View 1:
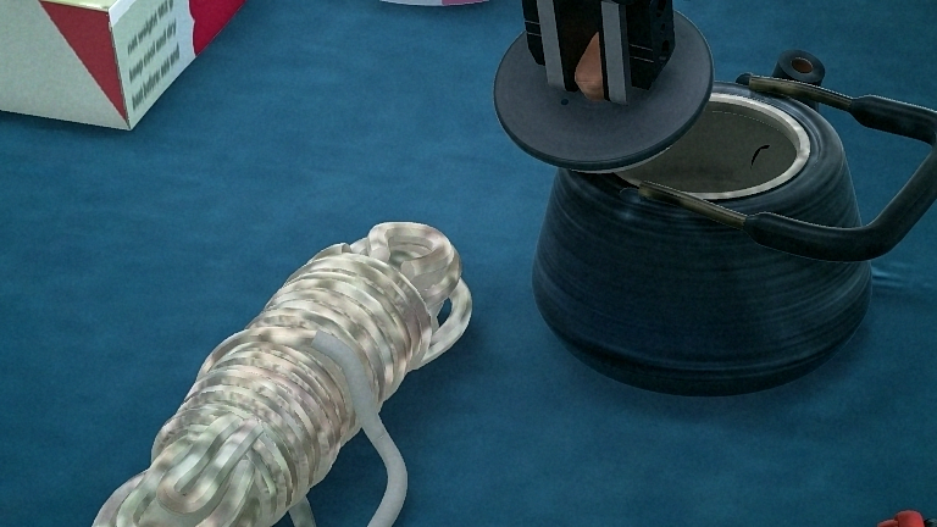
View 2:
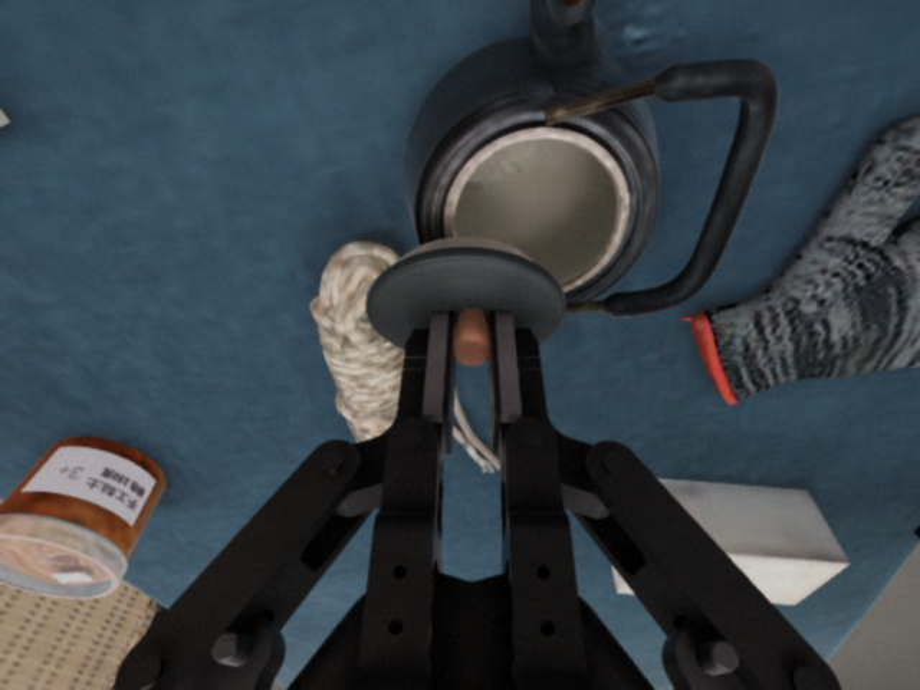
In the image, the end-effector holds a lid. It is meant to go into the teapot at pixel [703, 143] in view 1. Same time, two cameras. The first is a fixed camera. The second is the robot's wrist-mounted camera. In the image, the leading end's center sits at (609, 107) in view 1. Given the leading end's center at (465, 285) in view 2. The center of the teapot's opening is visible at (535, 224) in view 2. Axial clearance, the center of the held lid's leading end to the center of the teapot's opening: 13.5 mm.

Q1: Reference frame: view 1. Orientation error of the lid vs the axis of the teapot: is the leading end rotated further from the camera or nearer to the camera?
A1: Further
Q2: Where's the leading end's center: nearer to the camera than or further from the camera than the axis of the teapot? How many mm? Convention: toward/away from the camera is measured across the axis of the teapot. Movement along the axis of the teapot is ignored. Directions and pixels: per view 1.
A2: Nearer, 4.0 mm
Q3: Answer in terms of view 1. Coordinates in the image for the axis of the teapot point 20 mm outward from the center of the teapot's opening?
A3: (705, 81)
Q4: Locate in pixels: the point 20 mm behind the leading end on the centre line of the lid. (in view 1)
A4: (597, 60)
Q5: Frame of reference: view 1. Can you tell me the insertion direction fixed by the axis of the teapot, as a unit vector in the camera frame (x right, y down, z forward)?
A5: [0.01, 0.85, 0.53]
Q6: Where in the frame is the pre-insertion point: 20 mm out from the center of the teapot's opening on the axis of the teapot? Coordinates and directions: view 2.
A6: (542, 255)
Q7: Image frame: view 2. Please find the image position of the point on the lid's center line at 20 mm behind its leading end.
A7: (465, 339)
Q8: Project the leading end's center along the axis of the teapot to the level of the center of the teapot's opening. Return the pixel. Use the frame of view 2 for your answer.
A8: (466, 263)
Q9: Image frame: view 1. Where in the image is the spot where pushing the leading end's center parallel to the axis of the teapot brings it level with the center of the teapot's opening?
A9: (608, 149)
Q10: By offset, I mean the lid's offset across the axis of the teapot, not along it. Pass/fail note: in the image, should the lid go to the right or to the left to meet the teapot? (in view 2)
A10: To the right
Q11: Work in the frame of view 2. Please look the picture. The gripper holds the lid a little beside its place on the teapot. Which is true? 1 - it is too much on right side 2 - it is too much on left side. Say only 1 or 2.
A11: 2
